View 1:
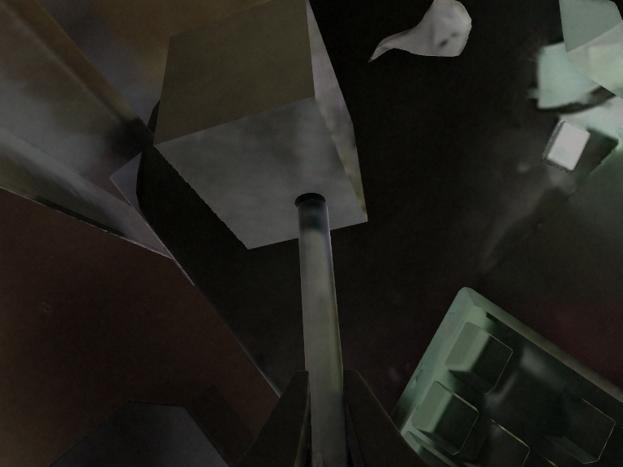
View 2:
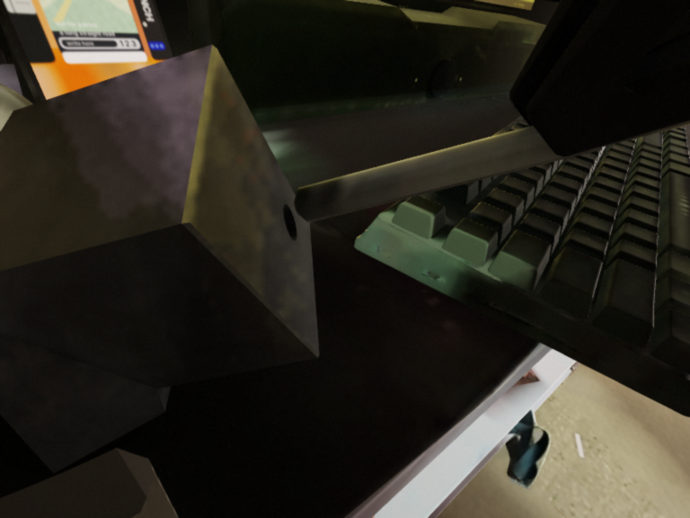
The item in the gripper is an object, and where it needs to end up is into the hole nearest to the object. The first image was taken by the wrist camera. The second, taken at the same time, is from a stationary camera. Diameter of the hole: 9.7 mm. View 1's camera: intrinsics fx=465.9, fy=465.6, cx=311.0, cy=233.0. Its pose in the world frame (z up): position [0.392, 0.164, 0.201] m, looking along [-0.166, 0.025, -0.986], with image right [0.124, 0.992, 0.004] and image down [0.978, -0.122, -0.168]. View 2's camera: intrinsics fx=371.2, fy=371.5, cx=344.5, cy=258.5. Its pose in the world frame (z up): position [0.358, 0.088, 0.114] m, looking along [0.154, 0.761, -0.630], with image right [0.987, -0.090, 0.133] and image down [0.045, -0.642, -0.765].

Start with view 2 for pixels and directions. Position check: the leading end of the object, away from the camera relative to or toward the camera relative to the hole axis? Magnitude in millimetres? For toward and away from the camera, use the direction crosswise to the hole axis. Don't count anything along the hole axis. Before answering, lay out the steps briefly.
View 2: leading end at [296, 207], hole at [290, 222]
View 1: leading end at [311, 202], hole at [310, 202]
Let g be the gap along the axis, d the offset away from view 2's camera, and s the offset downward in view 2
s ≈ -3.4 mm
In view 2 it looks 2.5 mm out along the axis: 0.97 g + 0.26 d = 2.5
In view 1 it looks 0.5 mm across the axis (right is positive): 0.85 d - 0.53 s = 0.5
Solving: g = 3.0 mm, d = -1.5 mm
=> toward, 1.5 mm

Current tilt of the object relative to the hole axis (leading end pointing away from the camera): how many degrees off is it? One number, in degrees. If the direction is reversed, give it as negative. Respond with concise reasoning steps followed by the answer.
If it were straight, the object would be seen about 77° from end-on
It's seen about 76° from end-on
Its back end leans 77 - 76 = 1° toward the camera, so its leading end points away from the camera
=> 1
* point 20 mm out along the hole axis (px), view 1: [314, 257]
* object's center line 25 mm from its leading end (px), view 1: [317, 275]
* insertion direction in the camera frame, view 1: [-0.06, -0.84, 0.54]
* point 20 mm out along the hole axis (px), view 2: [365, 203]
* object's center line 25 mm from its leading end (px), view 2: [393, 182]
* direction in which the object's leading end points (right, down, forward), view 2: [-0.96, 0.22, 0.15]
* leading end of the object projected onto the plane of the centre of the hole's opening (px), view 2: [285, 210]
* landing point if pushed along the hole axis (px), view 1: [311, 195]

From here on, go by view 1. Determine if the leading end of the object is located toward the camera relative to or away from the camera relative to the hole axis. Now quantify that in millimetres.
toward, 3.7 mm
